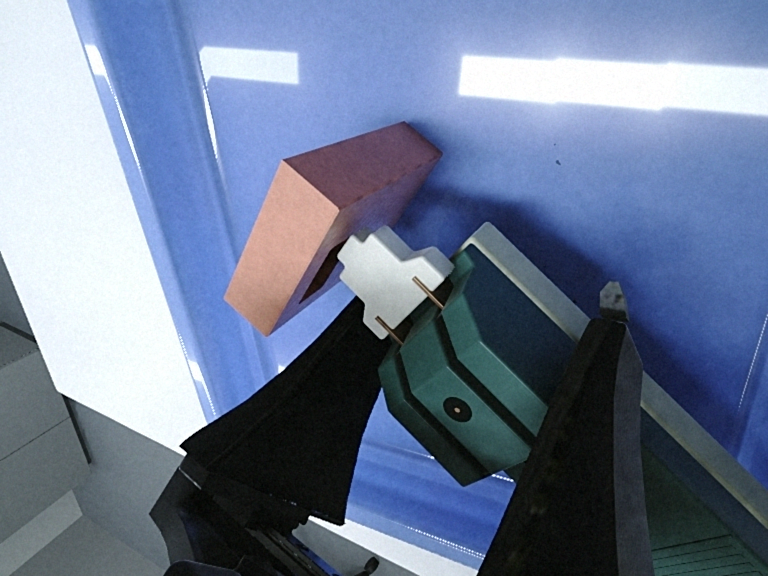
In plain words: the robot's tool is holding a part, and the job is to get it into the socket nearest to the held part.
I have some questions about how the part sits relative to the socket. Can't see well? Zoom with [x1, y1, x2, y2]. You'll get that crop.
[190, 70, 540, 420]
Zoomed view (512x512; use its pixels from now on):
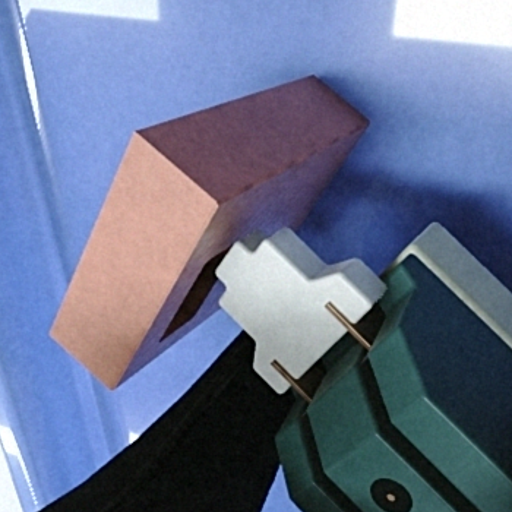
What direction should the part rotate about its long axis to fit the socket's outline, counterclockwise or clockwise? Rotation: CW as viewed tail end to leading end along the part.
clockwise
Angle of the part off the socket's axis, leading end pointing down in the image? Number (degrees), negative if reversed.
-3.8
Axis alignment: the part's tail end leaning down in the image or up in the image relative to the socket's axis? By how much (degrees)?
3.8° down
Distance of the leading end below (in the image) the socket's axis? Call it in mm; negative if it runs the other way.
-11
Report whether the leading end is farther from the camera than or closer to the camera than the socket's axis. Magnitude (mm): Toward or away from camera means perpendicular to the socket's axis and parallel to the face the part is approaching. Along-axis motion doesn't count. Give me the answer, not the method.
11 mm closer
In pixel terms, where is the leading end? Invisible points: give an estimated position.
(235, 249)
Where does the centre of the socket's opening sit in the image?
(199, 292)
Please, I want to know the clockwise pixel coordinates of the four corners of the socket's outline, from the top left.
(206, 261), (243, 237), (194, 317), (157, 344)
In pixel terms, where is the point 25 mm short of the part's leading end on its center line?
(328, 341)
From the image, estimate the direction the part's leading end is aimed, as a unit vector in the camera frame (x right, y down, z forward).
[-0.71, -0.70, 0.06]
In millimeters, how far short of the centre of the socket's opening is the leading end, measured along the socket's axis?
2 mm
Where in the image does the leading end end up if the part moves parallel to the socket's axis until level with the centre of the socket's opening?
(227, 242)
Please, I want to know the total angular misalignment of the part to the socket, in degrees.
4.1
